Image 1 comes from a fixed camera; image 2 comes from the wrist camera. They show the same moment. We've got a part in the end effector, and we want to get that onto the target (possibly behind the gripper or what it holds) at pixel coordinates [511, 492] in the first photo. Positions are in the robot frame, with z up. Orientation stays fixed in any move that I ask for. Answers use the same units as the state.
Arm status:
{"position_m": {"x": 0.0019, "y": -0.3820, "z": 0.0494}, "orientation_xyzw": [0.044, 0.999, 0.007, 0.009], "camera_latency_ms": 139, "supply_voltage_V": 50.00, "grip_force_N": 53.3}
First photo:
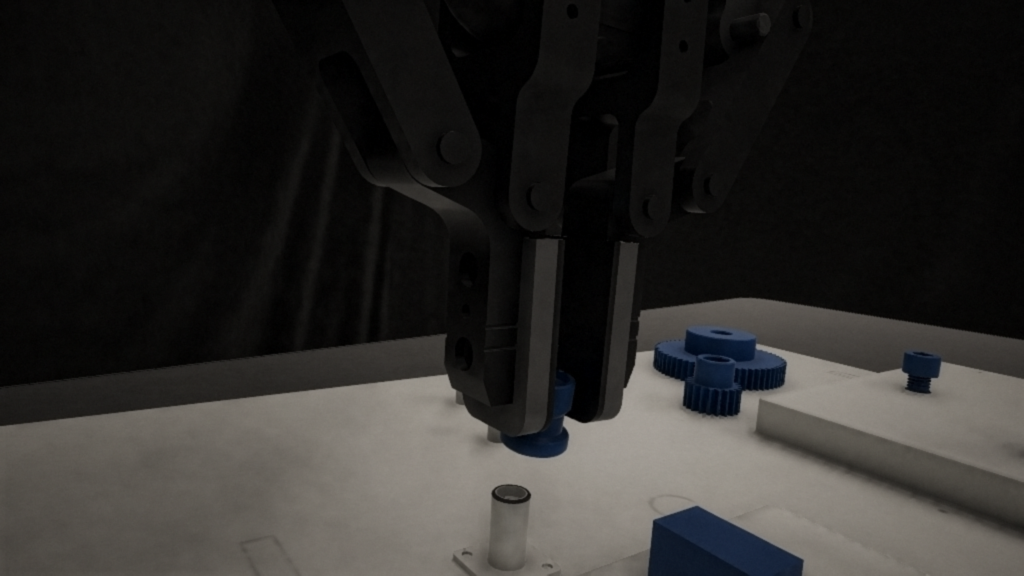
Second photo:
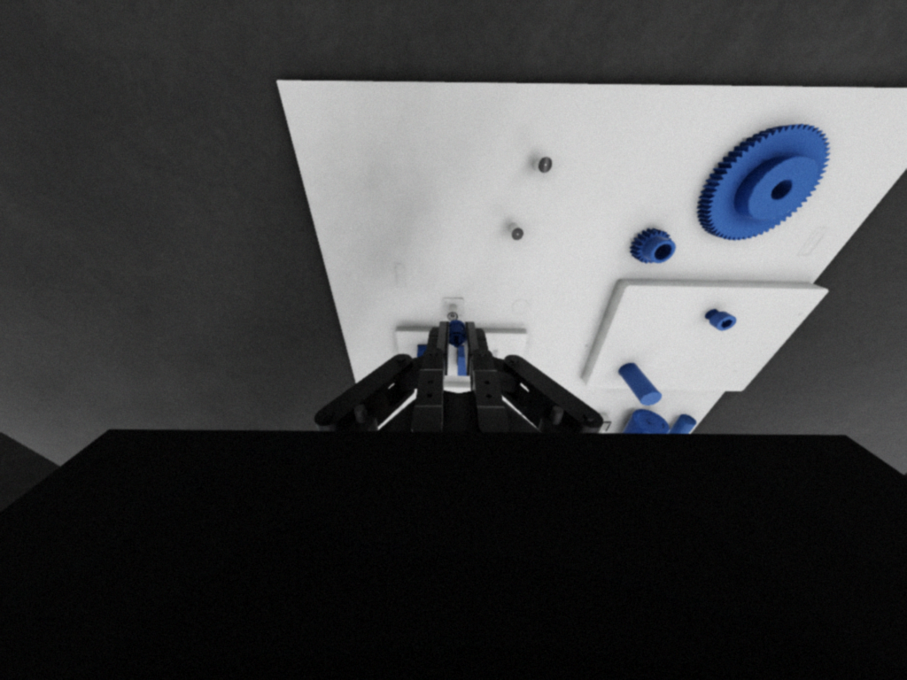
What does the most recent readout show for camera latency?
139 ms

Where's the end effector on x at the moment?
0.0019

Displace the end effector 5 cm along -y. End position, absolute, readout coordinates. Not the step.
{"x": 0.0019, "y": -0.4320, "z": 0.0494}
